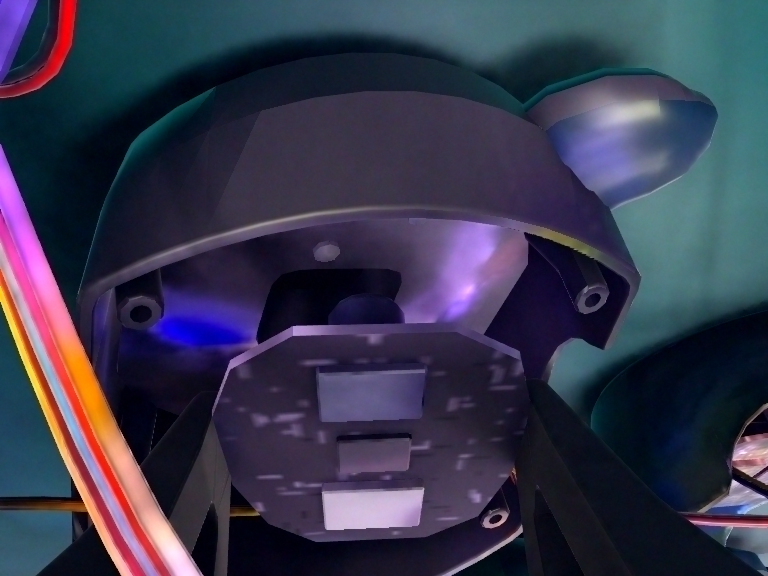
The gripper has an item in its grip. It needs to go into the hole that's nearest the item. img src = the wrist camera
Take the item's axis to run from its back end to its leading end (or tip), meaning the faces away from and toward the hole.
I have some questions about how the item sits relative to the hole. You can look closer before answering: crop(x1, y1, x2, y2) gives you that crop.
crop(120, 130, 520, 530)
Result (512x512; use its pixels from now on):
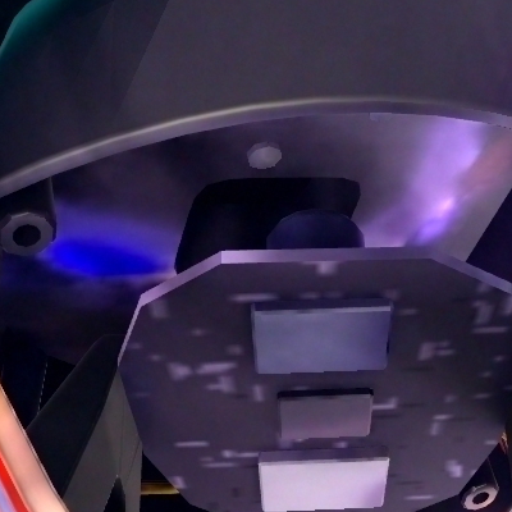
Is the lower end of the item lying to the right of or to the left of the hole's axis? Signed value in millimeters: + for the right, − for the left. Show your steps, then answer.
Leading end at (314, 232), hole at (266, 231)
Gap along the axis ≈ 1.8 mm
Pushed straight in, it lands at (311, 220)
Its miss has a component of 46.3 px to the right
Scale that way ≈ 8.14 px/mm
Offset = 46.3 / 8.14 = 5.7 mm
Final answer: +5.7
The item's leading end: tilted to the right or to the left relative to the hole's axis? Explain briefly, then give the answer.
Leading end at (314, 232)
20 mm back along its center line: (322, 379)
If it were straight, that would be at (356, 375)
The difference has a component of 33.7 px to the left
At about 8.92 px/mm, that's 33.7 / 8.92 = 3.8 mm
Its back end leans asin(3.8 / 20) = 11° that way, so its leading end points to the right
Final answer: Right
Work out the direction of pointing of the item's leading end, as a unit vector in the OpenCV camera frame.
[-0.05, -0.81, 0.58]
